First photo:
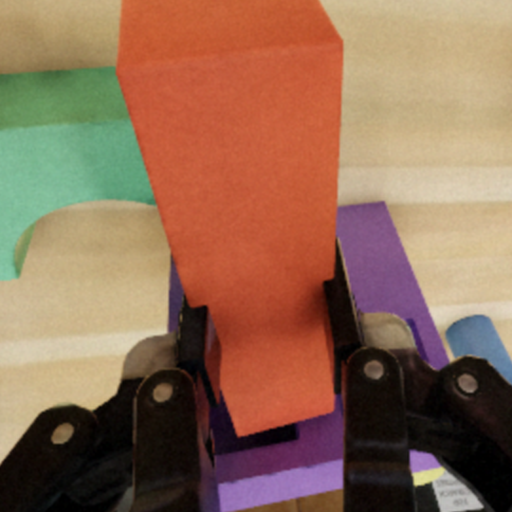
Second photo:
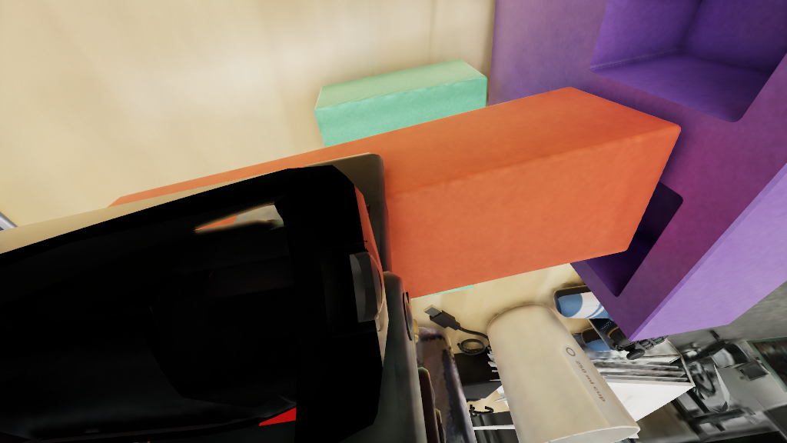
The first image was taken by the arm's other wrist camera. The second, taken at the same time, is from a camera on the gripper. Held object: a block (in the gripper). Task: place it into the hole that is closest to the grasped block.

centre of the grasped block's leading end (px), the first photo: (277, 376)
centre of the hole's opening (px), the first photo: (241, 393)
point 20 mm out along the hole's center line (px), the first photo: (236, 368)
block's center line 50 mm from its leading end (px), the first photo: (267, 307)
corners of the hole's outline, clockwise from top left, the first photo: (188, 353), (285, 338), (301, 439), (187, 461)
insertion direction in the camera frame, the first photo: [-0.03, 0.73, 0.68]
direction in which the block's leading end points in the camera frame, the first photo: [0.00, 0.71, 0.70]
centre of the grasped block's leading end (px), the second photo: (598, 164)
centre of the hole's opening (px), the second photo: (594, 209)
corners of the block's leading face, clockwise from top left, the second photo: (570, 85), (689, 123), (629, 251), (551, 185)
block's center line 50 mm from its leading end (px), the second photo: (434, 203)
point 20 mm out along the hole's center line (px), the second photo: (532, 221)
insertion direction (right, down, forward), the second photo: [0.98, -0.19, -0.02]
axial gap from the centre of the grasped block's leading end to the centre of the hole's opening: 1.0 mm
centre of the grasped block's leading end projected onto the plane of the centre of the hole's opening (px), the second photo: (601, 163)
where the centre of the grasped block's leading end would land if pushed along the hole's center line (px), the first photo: (277, 377)
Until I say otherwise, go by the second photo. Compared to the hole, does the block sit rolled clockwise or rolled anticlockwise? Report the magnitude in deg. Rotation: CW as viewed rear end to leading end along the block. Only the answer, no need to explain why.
anticlockwise, 3°
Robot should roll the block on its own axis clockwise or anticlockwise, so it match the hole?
clockwise
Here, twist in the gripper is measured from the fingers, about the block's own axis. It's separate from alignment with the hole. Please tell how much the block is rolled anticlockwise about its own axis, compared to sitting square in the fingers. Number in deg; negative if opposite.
7
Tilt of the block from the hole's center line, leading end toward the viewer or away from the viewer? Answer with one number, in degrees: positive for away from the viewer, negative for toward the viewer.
0
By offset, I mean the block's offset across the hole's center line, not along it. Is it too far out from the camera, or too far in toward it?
Too far in toward the camera, 7.0 mm.
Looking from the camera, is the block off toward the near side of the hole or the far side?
Near side
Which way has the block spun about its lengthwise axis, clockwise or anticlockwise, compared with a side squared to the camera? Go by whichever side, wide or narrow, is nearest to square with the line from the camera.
clockwise
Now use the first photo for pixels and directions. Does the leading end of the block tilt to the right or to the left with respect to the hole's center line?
right
